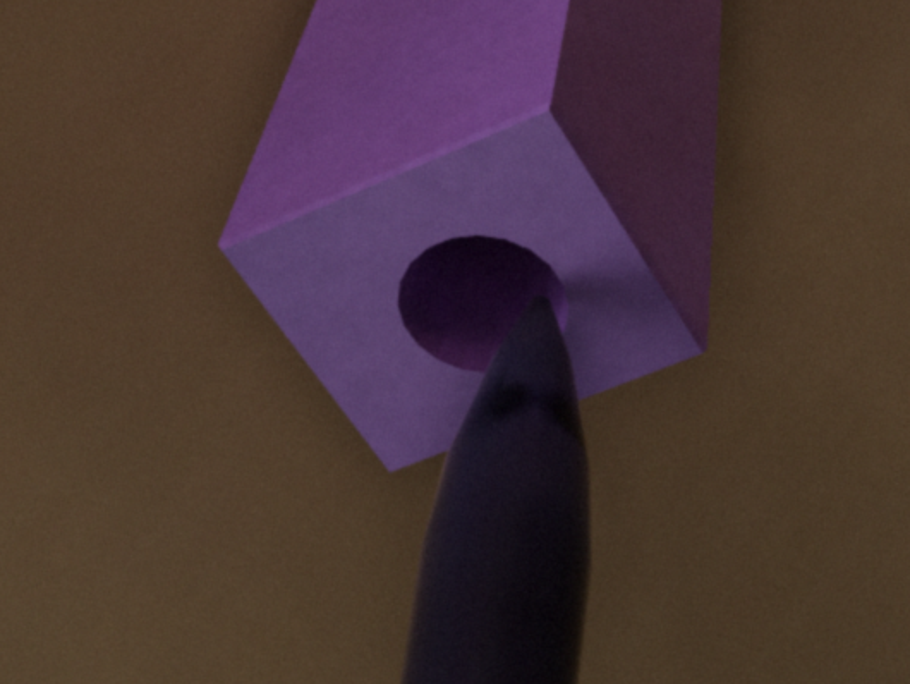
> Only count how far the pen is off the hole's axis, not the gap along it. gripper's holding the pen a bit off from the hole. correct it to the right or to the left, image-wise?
to the left
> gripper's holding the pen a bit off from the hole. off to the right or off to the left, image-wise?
to the right
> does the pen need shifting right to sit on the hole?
no
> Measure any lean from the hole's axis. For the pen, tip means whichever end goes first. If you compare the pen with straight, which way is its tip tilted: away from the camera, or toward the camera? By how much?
Toward the camera, 2 degrees
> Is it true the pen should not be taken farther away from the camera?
No
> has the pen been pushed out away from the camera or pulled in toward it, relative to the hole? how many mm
pulled in toward the camera, 2.3 mm
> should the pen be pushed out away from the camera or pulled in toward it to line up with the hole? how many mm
pushed out away from the camera, 2.3 mm
